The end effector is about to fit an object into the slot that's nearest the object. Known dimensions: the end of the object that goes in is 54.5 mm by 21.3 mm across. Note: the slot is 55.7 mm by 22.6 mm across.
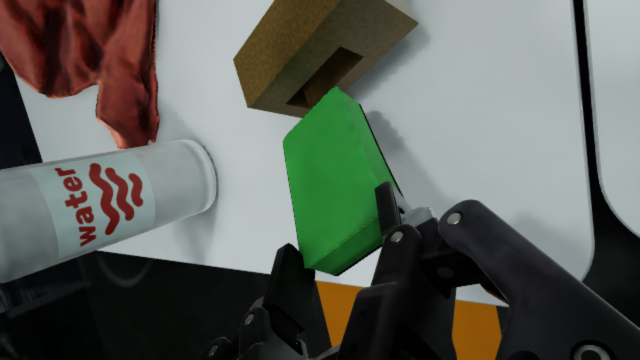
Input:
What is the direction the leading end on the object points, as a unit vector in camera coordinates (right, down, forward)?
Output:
[-0.17, -0.70, 0.69]
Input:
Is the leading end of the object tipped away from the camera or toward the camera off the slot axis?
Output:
Away
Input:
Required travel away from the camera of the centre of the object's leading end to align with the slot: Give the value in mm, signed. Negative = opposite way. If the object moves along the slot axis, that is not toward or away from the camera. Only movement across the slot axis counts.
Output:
-12
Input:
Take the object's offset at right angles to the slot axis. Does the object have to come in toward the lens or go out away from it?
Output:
in
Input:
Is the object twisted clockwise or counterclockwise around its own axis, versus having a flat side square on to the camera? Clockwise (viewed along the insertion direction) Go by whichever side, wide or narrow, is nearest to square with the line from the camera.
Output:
Counterclockwise
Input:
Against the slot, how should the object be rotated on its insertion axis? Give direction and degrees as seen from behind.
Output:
Anticlockwise 7°
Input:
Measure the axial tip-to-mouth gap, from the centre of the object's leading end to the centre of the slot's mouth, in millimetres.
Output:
19 mm
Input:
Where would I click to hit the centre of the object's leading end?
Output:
[319, 120]
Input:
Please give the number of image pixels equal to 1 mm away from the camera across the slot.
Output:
0.9
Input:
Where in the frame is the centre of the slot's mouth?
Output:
[323, 81]
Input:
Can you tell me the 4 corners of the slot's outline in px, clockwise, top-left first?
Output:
[340, 46], [364, 56], [309, 109], [285, 104]
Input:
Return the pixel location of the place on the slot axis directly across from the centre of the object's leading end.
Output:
[332, 104]
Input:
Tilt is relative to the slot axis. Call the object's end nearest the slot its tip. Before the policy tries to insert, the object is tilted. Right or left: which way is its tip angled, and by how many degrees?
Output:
Right, 2 degrees
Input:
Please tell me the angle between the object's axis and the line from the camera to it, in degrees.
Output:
37°
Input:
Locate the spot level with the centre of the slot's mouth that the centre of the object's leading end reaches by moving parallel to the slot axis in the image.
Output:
[310, 98]
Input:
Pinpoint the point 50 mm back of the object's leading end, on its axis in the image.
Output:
[334, 171]
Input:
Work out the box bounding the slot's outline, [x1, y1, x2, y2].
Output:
[285, 46, 364, 109]
